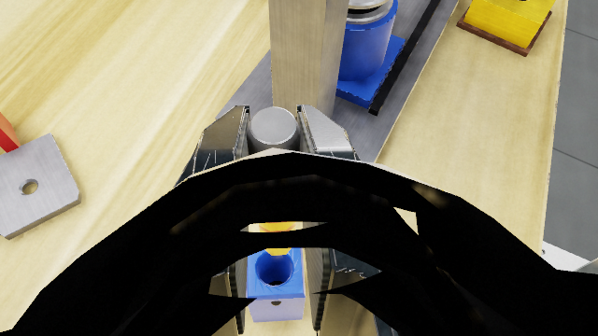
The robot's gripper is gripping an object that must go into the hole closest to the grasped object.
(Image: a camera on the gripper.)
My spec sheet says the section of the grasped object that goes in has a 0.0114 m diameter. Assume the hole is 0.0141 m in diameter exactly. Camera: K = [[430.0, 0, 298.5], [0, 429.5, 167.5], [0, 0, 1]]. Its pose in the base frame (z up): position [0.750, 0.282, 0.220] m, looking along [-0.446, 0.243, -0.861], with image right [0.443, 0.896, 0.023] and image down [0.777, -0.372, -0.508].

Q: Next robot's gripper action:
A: Shift the object 1.9 mm left. Then slide it straight in.

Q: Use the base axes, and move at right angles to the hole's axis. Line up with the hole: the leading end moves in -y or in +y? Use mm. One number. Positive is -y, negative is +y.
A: 1.8

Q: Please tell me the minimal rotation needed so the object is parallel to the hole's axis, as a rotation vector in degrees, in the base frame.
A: [1, 1, 0]

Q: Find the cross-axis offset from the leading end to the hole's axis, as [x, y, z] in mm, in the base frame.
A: [-0.8, -1.8, 0.0]
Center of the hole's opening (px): (274, 267)
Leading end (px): (277, 239)
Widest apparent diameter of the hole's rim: 37 px
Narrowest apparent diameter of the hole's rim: 35 px
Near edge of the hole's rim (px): (275, 286)
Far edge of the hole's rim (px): (273, 250)
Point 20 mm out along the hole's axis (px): (273, 250)
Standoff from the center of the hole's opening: 31.1 mm
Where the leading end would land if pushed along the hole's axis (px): (279, 267)
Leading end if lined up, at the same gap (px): (272, 240)
